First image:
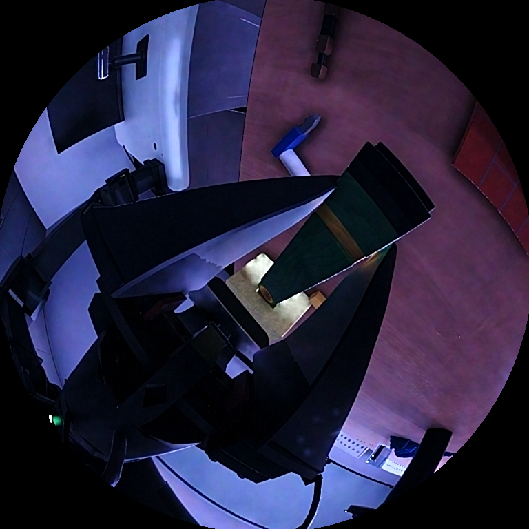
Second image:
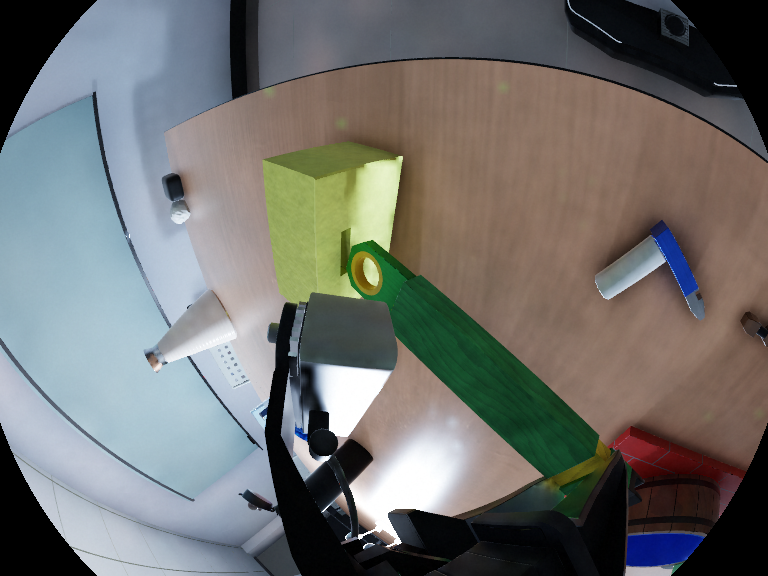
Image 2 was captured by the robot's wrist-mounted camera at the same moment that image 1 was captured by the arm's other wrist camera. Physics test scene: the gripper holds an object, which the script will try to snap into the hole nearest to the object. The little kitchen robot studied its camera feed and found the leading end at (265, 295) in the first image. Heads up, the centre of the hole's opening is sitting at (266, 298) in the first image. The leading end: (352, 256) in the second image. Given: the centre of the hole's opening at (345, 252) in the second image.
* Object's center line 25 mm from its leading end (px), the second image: (385, 285)
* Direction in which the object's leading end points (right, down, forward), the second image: [-0.67, -0.62, 0.42]
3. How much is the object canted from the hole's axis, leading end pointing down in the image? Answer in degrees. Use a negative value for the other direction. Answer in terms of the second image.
-10
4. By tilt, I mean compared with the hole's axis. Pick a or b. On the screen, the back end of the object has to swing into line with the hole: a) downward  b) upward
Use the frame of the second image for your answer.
b
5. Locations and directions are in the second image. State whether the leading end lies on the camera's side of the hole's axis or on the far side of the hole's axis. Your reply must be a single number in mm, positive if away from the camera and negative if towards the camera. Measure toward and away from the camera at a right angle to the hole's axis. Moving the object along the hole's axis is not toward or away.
-3.0
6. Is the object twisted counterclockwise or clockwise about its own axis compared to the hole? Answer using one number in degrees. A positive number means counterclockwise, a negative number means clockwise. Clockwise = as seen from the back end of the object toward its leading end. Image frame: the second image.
-8
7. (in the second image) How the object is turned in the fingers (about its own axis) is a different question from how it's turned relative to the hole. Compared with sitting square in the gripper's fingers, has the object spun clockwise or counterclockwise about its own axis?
Clockwise
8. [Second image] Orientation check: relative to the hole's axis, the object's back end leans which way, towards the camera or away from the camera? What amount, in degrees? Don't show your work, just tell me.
1° towards
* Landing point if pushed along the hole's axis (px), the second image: (343, 250)
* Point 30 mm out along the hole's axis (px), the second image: (389, 278)
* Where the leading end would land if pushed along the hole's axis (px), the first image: (263, 297)
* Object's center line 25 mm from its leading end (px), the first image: (271, 290)
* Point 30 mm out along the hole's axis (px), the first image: (273, 288)
